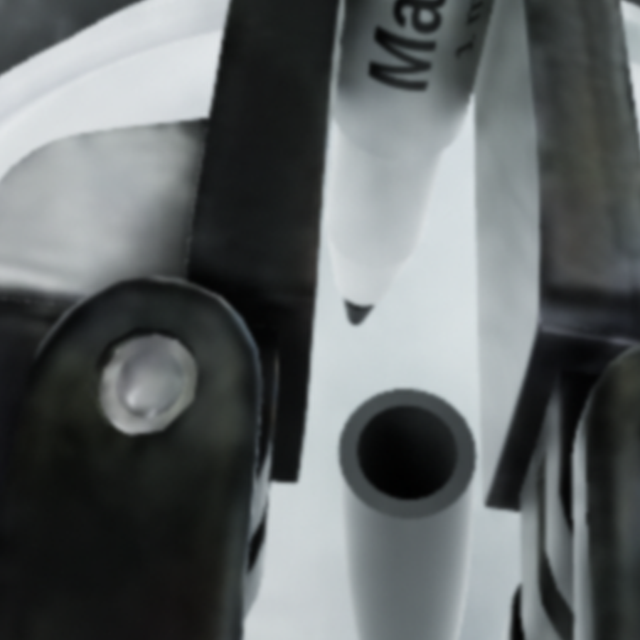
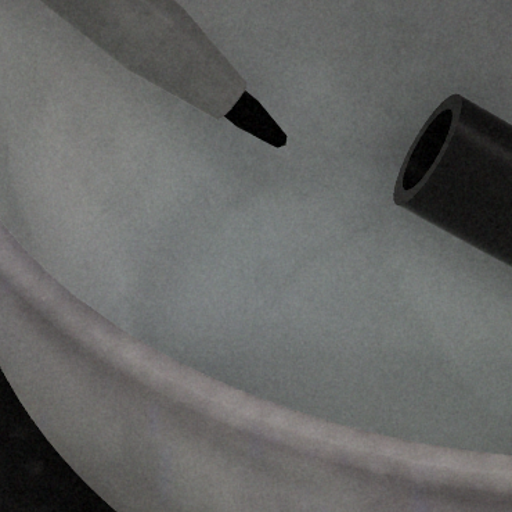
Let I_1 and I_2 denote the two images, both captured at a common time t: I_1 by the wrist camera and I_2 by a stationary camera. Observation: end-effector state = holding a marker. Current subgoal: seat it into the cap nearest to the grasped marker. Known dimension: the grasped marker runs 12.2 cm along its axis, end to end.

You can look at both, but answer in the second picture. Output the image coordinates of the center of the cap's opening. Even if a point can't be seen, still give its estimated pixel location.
(427, 149)

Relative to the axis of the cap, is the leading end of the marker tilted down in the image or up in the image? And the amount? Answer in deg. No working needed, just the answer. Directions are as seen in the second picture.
10° down

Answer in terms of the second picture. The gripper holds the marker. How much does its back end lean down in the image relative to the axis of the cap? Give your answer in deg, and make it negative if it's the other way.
-10

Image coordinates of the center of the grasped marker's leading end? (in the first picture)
(355, 320)

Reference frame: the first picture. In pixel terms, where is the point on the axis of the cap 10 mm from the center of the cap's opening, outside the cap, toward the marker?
(407, 388)

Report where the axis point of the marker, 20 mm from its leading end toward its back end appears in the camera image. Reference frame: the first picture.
(377, 203)

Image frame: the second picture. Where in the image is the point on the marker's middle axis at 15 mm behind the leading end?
(171, 51)

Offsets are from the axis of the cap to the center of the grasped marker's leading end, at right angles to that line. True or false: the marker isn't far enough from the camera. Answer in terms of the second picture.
True

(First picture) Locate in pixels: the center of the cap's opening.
(407, 451)

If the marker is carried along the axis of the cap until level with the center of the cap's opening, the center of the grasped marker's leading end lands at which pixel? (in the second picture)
(397, 207)

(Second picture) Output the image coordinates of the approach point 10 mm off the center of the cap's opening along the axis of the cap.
(343, 102)

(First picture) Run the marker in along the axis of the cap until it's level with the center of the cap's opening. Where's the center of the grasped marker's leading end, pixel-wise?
(357, 404)

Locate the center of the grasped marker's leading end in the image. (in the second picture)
(285, 144)

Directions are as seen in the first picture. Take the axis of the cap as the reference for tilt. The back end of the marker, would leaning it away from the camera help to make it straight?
Yes
